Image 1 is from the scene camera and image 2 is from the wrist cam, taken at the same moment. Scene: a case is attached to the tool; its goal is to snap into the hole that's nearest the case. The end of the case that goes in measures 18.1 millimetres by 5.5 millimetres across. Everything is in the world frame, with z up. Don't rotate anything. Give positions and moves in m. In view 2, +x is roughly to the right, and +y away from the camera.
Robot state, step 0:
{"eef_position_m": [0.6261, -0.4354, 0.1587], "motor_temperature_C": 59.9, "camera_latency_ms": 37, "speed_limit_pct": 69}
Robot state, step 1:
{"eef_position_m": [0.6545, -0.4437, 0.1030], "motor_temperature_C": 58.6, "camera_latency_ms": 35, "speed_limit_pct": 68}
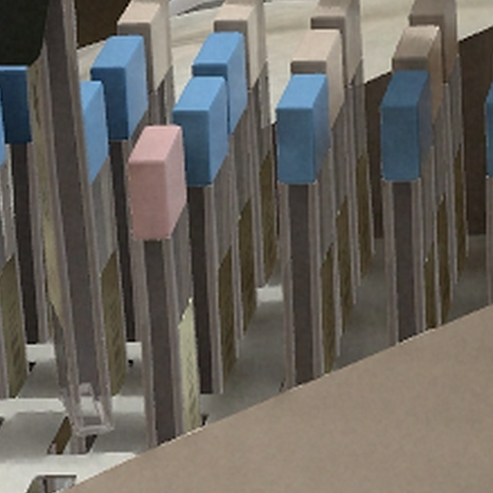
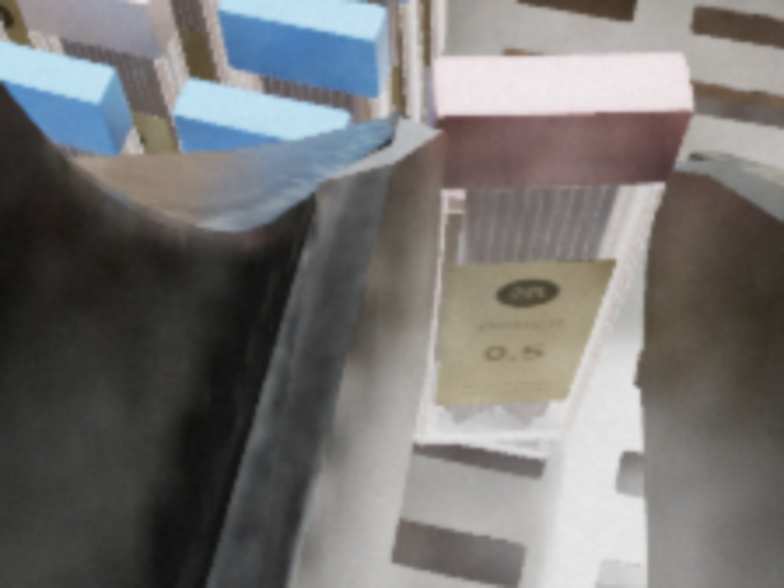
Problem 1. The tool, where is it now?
[0.6545, -0.4437, 0.1030]
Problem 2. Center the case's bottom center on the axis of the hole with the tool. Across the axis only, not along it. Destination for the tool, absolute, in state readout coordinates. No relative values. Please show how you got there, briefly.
Now at [0.6545, -0.4437, 0.1030]
Move by [-0.0018, -0.0016, 0.0000]
x: 0.6545 - 0.0018 = 0.6527
y: -0.4437 - 0.0016 = -0.4453
z: 0.1030 + 0.0000 = 0.1030
Answer: [0.6527, -0.4453, 0.1030]
